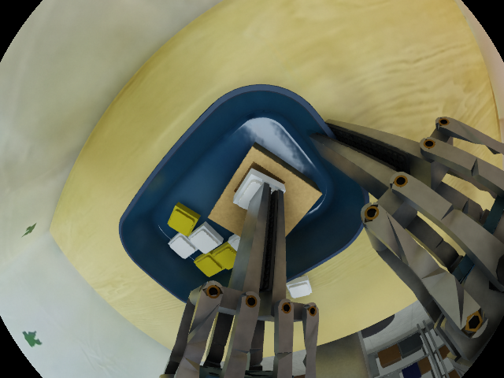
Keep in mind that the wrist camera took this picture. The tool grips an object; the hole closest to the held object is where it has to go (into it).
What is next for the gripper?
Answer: Swing the object's tail end 7 degrees left and 12 degrees closer to the camera, pivoting on its leading end. Roll it 2 degrees clockwise, as seen from its tail end. Then slide it straight in.

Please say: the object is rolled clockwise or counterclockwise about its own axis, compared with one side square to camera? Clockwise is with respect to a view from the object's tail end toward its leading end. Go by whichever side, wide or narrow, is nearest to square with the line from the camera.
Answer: Clockwise

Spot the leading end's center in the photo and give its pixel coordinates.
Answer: [258, 190]

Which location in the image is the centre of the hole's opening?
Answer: [259, 186]

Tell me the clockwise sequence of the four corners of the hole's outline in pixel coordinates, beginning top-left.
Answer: [253, 161], [285, 182], [264, 210], [233, 191]

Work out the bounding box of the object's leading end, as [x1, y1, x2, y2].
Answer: [233, 167, 284, 209]

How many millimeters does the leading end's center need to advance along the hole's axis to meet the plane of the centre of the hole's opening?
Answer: 8 mm

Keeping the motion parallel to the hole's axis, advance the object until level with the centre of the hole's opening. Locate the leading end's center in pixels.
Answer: [259, 186]
